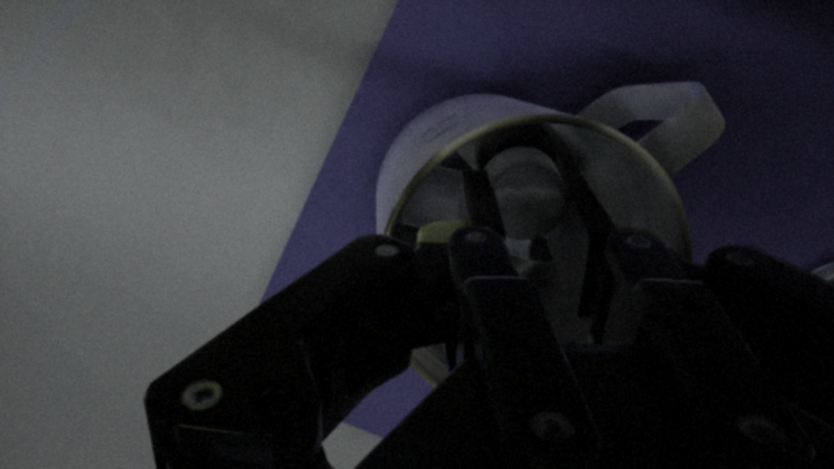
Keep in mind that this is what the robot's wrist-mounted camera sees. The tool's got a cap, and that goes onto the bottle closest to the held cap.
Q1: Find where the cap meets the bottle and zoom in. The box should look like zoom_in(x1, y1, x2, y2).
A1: zoom_in(430, 90, 600, 260)
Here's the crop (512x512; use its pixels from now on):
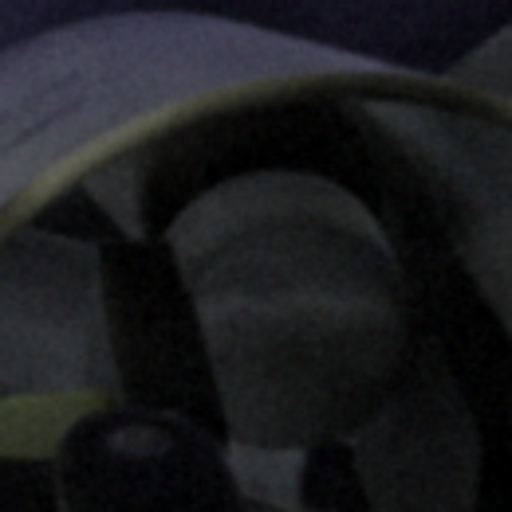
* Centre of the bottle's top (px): (284, 214)
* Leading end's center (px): (268, 281)
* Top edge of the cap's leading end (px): (278, 168)
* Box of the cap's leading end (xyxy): [149, 169, 388, 386]
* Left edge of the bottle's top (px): (198, 215)
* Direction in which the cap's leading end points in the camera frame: [-0.01, -0.47, 0.88]
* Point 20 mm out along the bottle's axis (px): (339, 251)
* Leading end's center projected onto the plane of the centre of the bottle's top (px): (249, 264)
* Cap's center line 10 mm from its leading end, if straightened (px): (294, 303)

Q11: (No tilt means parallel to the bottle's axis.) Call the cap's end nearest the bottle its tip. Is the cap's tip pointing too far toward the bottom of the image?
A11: No

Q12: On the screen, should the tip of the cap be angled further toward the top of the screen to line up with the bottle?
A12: No

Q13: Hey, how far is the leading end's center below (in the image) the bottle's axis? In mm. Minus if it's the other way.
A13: 4.7

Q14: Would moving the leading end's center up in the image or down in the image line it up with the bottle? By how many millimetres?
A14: 4.7 mm up

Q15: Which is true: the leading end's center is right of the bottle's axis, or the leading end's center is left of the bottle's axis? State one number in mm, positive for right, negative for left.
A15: -3.2

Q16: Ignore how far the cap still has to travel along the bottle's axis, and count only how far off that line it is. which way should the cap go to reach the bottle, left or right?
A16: right
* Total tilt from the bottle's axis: 13 deg
